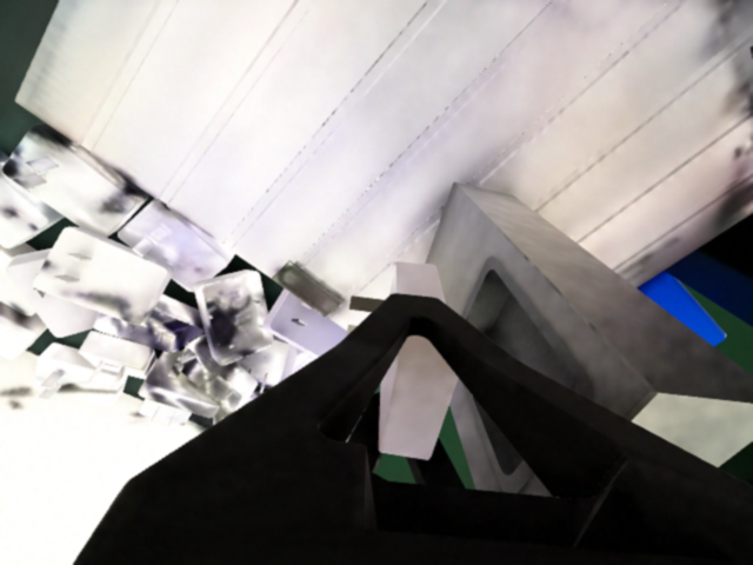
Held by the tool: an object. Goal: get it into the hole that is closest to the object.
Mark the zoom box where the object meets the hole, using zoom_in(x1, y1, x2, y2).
zoom_in(340, 170, 680, 510)
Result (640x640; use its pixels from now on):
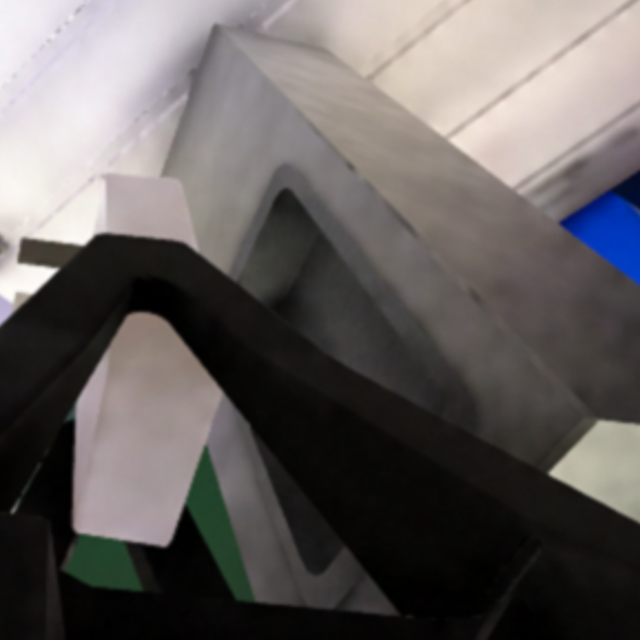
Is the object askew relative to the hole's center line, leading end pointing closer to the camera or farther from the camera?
closer
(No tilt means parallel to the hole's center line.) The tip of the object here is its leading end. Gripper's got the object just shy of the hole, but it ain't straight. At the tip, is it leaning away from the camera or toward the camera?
Toward
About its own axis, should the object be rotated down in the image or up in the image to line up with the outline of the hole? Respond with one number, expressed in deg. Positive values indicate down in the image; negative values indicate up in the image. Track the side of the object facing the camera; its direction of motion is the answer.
1
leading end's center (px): (174, 340)
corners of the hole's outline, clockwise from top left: (283, 179), (453, 407), (312, 588), (212, 333)
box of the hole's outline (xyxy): [212, 179, 453, 588]
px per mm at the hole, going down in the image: 5.7
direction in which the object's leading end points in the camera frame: [0.99, 0.13, 0.03]
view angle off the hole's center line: 58°
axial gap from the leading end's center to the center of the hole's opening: 23 mm
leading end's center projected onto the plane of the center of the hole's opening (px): (296, 355)
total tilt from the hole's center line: 9°
